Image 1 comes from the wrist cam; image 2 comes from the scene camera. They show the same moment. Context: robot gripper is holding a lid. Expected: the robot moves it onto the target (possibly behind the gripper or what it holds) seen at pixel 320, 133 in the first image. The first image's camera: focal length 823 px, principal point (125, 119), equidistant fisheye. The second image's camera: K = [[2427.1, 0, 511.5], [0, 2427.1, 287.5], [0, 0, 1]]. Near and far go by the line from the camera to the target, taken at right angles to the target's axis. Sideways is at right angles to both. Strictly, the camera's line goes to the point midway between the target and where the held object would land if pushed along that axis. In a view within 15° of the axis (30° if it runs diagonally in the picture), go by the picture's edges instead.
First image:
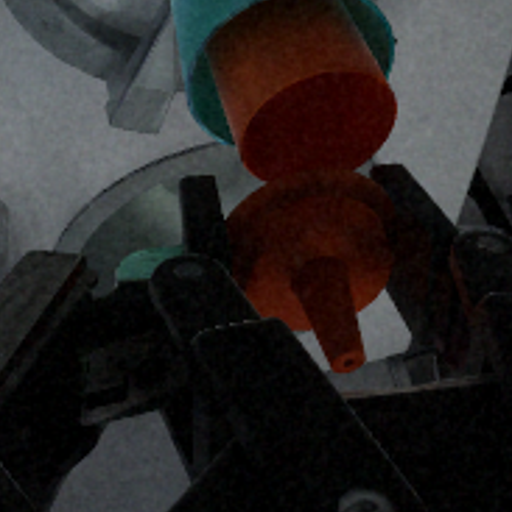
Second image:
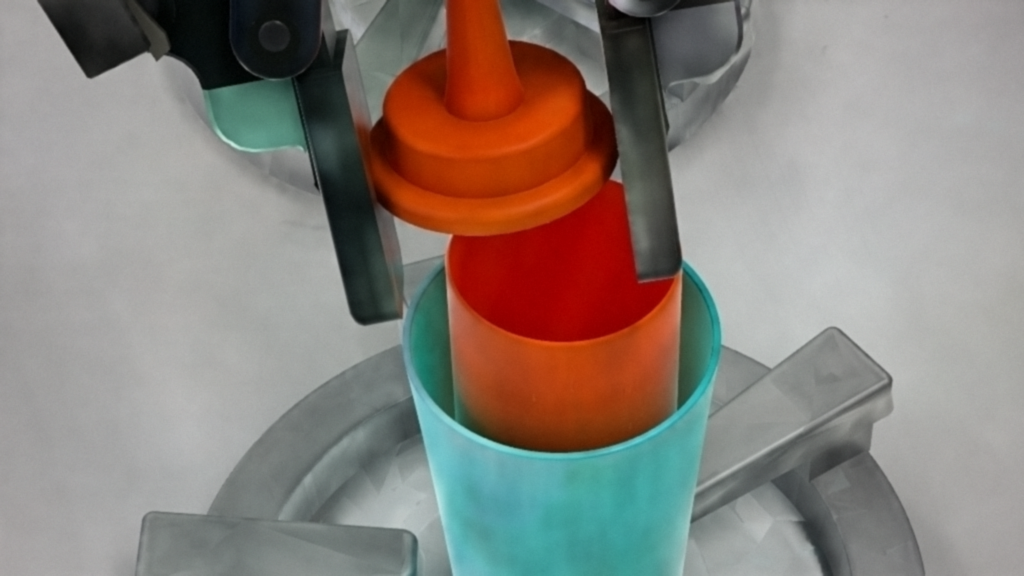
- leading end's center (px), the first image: (306, 241)
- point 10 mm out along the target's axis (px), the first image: (334, 167)
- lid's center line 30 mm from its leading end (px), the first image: (348, 363)
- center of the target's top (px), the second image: (563, 254)
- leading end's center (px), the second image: (491, 158)
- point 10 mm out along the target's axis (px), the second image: (562, 207)
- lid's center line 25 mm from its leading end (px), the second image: (472, 6)
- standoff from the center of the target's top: 24.5 mm
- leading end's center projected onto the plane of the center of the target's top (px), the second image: (499, 276)
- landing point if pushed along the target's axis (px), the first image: (274, 150)

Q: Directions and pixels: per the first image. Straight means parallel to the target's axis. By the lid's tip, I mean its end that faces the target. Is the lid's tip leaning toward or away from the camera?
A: It's leaning away from the camera.

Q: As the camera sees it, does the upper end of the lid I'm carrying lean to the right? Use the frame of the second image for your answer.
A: No

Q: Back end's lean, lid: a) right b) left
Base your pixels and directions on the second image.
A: b
